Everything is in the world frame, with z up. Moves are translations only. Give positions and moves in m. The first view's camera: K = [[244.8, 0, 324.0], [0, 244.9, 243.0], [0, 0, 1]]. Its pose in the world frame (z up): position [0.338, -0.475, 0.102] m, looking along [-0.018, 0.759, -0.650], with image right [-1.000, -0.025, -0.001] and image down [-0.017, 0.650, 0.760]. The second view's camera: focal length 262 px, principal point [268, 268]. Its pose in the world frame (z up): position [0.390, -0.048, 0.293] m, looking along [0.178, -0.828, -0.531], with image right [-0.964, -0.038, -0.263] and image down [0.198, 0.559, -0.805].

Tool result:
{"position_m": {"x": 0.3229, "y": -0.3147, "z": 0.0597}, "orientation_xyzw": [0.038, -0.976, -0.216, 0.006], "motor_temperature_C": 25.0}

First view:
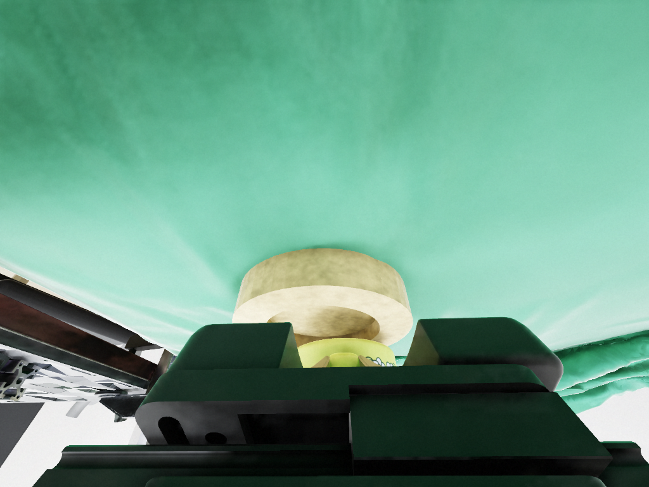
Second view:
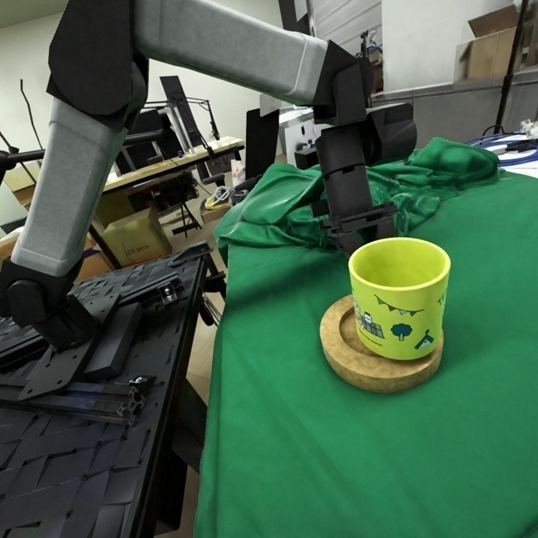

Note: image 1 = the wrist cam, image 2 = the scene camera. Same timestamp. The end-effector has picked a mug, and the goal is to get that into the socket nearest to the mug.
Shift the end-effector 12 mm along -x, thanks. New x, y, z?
{"x": 0.3109, "y": -0.3147, "z": 0.0597}
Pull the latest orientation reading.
[0.038, -0.976, -0.216, 0.006]
